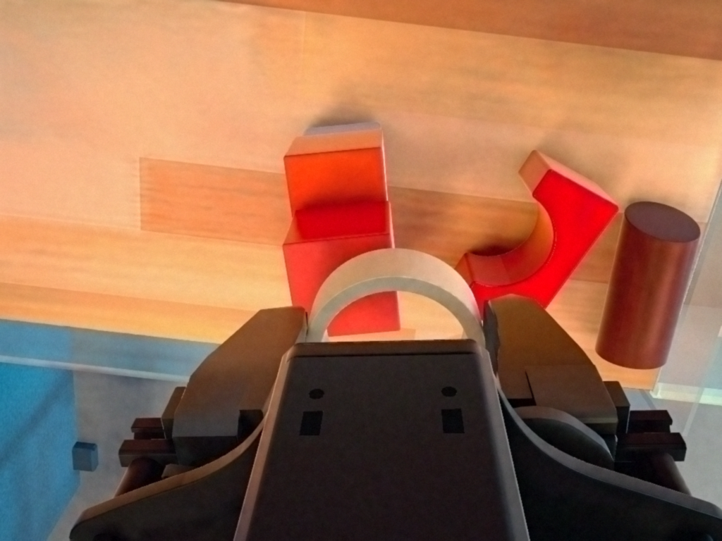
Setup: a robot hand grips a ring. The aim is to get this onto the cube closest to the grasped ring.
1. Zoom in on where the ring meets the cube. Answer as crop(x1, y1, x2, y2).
crop(210, 60, 630, 480)
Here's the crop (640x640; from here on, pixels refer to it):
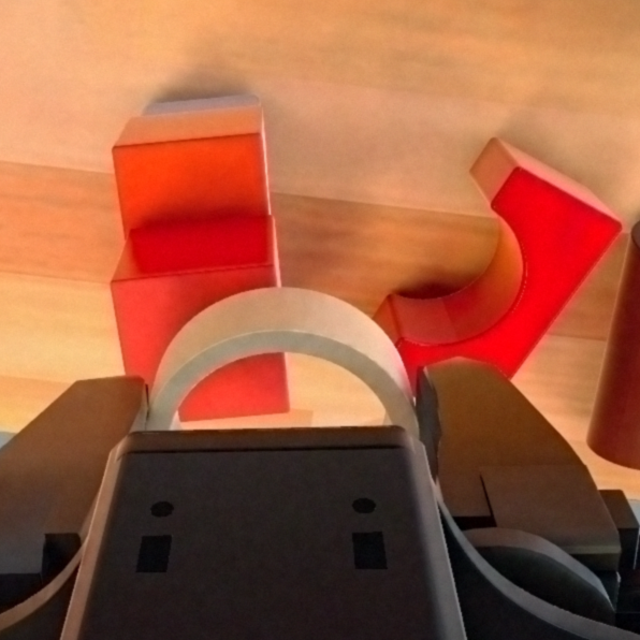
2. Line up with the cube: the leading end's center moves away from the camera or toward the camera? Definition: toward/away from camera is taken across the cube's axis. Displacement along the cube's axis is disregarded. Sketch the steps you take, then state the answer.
Leading end at (281, 403), cube at (201, 350)
Gap along the axis ≈ 20.8 mm
Pushed straight on, it lands at (279, 348)
Its miss has a component of 6.4 px toward the camera
Scale that way ≈ 5.09 px/mm
Offset = 6.4 / 5.09 = 1.3 mm
Answer: Away
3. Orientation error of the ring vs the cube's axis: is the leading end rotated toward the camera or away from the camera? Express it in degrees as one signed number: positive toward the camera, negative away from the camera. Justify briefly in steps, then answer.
Leading end at (281, 403)
10 mm back along its center line: (281, 436)
If it were straight, that would be at (281, 434)
The difference has a component of 2.2 px away from the camera
At about 5.79 px/mm, that's 2.2 / 5.79 = 0.4 mm
Its rear end leans asin(0.4 / 10) = 2° that way, so its leading end points toward the camera
Answer: 2
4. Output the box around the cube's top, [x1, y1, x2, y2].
[107, 265, 291, 428]
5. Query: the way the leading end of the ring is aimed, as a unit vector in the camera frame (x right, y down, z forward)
[0.04, -0.43, 0.90]
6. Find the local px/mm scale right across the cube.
5.6
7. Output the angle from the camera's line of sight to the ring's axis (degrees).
30 deg
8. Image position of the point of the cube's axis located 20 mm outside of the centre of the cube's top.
(194, 402)
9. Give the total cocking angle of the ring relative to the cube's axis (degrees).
2 deg
